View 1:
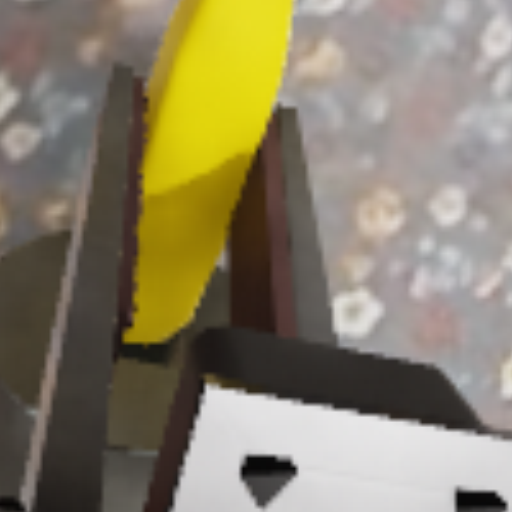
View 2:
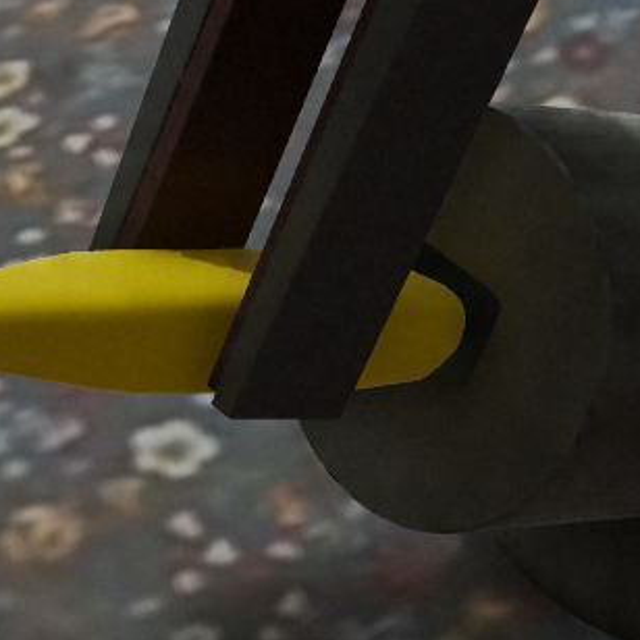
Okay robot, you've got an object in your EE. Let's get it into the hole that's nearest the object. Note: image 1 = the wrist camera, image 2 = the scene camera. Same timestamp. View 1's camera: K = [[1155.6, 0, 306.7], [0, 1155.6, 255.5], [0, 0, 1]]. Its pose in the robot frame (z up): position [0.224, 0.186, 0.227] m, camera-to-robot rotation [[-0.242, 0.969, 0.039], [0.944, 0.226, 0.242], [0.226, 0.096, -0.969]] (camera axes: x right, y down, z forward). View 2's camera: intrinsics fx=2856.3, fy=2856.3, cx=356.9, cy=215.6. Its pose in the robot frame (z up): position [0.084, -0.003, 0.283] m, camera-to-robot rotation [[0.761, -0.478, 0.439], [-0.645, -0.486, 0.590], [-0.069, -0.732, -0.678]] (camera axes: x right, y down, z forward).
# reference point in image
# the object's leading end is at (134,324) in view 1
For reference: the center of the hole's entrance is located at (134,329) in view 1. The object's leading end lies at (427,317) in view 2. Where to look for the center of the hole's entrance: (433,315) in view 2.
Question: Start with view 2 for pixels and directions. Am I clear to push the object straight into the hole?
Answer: Not yet. Turn the object 10° clockwise, as seen from its back end. Then slide it straight in.
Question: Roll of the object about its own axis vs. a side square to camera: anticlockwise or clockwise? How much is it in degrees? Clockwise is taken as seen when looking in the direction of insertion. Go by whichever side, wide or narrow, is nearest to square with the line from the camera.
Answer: 21° clockwise
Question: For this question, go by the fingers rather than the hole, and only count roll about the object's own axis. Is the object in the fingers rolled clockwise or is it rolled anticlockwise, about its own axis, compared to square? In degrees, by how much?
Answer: 8° anticlockwise
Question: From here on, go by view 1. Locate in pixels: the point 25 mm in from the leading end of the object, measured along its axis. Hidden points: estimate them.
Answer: (168,221)
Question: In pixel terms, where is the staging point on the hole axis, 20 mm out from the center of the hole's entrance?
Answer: (161,249)
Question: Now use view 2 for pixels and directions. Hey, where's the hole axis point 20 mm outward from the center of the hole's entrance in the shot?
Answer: (333,315)
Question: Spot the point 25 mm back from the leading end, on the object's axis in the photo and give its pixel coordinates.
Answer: (301,319)
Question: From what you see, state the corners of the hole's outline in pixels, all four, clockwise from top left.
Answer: (407,227), (506,301), (459,404), (363,328)
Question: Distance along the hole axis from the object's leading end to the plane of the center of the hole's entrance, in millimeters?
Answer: 1 mm
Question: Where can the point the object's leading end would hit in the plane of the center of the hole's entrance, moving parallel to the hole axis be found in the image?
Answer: (433,317)
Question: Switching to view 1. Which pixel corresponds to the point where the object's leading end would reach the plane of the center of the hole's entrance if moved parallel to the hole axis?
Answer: (133,329)
